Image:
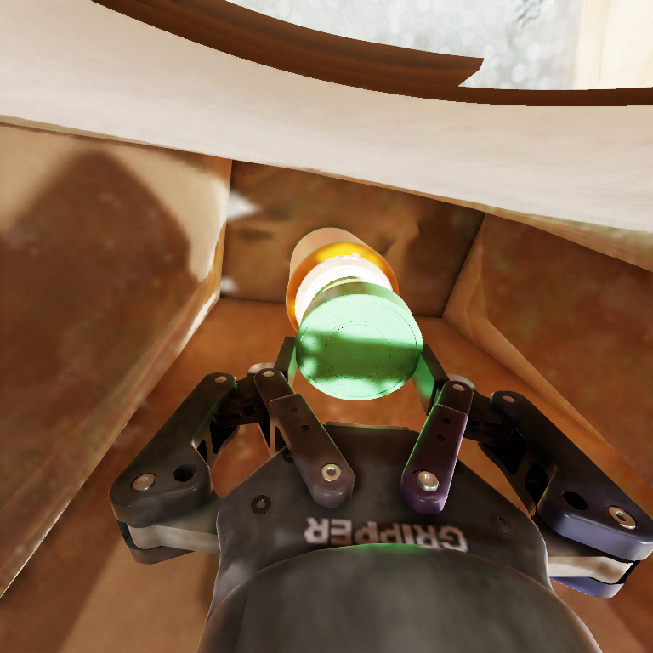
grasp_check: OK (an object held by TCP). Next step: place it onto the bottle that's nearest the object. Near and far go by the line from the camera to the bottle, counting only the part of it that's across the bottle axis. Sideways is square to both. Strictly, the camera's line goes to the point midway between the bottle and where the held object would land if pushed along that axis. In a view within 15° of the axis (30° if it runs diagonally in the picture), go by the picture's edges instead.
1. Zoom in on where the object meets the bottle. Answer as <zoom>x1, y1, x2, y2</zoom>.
<zoom>270, 220, 460, 410</zoom>
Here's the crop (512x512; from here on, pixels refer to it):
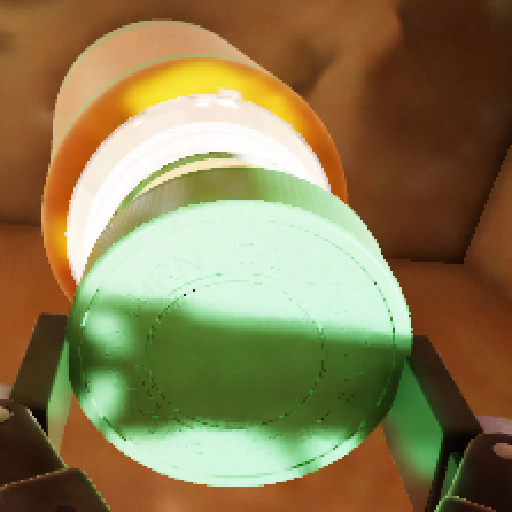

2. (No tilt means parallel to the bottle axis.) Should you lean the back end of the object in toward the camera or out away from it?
toward

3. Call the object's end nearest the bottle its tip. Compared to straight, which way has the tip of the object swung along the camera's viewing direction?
Toward the camera

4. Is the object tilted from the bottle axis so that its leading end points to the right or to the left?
right

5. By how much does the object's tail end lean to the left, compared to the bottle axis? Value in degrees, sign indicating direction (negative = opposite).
9
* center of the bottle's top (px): [218, 274]
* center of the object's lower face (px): [231, 311]
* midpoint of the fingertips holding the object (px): [228, 350]
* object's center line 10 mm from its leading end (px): [233, 335]
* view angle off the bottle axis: 25°
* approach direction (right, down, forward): [-0.07, -0.41, 0.91]
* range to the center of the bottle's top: 19.3 cm
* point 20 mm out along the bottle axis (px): [231, 309]
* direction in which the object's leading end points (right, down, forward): [0.05, -0.50, 0.87]
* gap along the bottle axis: 1.91 cm
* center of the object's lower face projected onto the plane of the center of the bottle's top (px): [219, 277]
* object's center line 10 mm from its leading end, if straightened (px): [239, 331]
